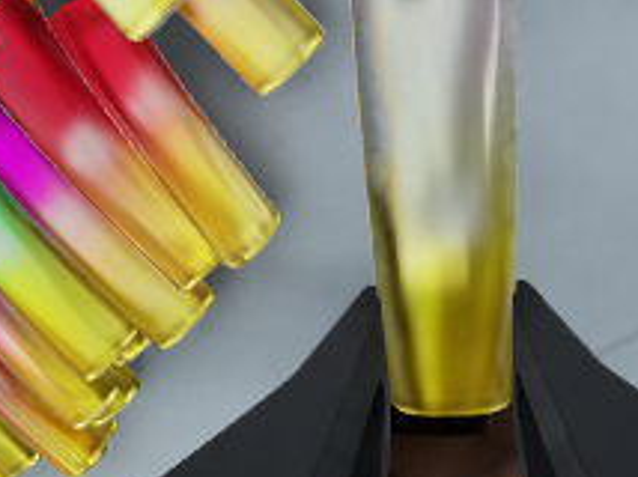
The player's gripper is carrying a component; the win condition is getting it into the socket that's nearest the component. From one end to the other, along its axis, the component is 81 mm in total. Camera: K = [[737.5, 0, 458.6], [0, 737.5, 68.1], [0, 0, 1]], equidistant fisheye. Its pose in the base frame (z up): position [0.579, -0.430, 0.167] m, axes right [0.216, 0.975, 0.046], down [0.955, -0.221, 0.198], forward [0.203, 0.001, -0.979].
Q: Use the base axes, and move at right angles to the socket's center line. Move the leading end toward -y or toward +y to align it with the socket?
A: -y

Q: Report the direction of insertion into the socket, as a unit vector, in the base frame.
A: [0.96, -0.28, 0.00]

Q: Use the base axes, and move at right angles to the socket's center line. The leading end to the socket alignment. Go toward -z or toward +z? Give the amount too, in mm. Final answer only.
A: +z, 0.2 mm

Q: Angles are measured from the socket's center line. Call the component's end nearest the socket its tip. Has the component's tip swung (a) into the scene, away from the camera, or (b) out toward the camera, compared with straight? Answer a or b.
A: a

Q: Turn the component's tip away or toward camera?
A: toward

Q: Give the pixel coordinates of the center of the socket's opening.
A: (423, 413)

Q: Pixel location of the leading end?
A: (451, 398)

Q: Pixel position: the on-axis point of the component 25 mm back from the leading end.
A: (445, 280)

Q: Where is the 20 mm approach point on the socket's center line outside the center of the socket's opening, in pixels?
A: (429, 315)

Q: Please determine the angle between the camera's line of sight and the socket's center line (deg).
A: 52°

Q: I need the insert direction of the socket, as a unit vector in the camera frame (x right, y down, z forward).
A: [-0.07, 0.98, 0.20]

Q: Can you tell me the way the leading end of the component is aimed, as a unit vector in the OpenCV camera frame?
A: [0.03, 0.95, 0.32]

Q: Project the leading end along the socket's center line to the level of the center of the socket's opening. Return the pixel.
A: (450, 413)

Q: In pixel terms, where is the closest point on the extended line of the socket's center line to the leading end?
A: (424, 398)
